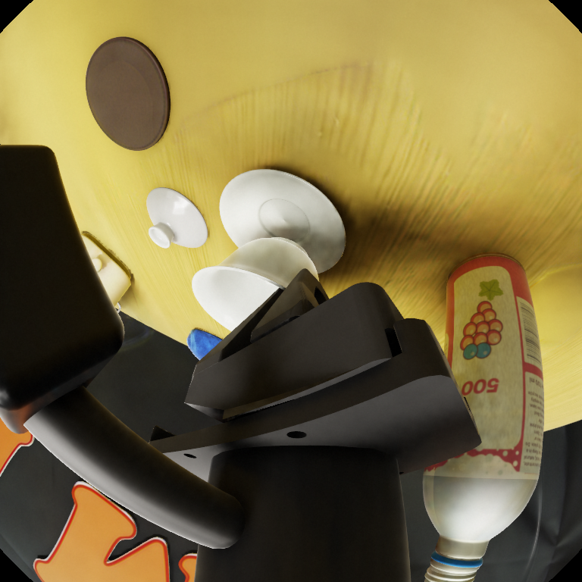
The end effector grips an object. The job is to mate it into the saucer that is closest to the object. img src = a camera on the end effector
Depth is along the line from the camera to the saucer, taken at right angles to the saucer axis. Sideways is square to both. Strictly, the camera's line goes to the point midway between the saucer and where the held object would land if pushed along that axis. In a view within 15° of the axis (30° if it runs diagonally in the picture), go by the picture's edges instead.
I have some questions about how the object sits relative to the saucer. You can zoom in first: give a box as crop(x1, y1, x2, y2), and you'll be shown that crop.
crop(150, 140, 380, 370)
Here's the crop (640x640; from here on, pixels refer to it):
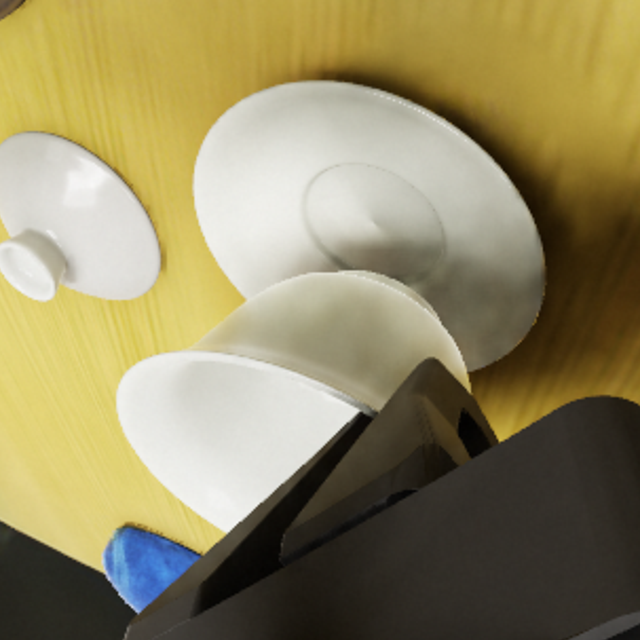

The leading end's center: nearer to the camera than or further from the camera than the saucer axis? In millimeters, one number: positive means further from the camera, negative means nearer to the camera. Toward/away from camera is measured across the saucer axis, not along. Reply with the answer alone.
13.6

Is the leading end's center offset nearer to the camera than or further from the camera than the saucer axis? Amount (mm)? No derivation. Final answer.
13.6 mm further

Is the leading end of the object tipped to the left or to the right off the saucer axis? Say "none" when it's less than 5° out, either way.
none
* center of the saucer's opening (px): [356, 251]
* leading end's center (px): [376, 323]
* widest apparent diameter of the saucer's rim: 350 px
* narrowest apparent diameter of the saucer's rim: 242 px
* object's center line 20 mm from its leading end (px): [347, 382]
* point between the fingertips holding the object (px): [429, 392]
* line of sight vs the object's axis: 51°
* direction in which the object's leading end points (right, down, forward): [0.34, -0.77, 0.54]
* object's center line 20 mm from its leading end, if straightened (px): [346, 382]
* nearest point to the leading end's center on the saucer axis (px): [347, 266]
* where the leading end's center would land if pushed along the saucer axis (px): [384, 308]
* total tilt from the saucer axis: 1°
